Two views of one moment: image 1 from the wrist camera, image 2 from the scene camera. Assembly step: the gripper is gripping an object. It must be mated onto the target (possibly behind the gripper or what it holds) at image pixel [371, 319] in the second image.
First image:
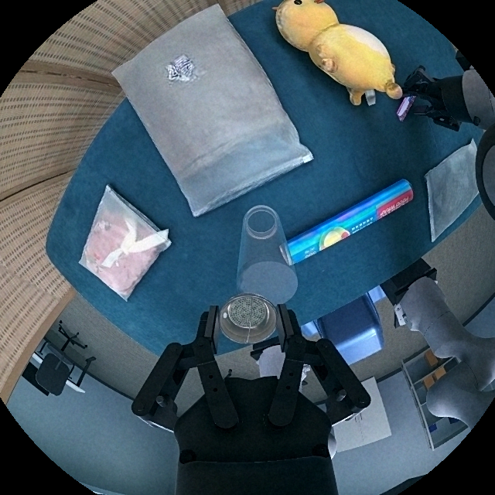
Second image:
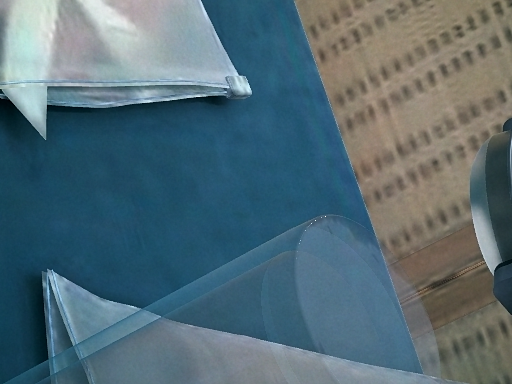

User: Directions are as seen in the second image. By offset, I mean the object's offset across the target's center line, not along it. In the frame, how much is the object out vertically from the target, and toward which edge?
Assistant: 10.3 mm, toward the top edge
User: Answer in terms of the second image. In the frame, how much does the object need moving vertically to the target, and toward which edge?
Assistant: 10.3 mm, toward the bottom edge
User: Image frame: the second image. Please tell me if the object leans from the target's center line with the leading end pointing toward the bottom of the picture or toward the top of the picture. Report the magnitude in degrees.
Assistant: 15° up
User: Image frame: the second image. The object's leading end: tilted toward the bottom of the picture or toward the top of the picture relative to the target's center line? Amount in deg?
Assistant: 15° up
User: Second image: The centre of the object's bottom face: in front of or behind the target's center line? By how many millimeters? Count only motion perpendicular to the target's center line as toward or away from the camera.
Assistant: 17.3 mm behind
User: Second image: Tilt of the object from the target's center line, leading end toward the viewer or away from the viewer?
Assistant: toward
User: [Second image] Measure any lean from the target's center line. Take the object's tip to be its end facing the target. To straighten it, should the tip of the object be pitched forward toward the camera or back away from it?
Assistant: The tip should be pitched back away from the camera.
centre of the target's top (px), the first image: (267, 286)
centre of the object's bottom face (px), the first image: (247, 312)
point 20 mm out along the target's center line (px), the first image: (268, 300)
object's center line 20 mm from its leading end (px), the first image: (248, 325)
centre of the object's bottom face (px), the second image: (490, 220)
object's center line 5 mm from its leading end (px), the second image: (507, 216)
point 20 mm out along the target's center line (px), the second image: (427, 292)
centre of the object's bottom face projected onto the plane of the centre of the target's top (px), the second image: (381, 274)
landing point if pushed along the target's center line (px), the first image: (248, 284)
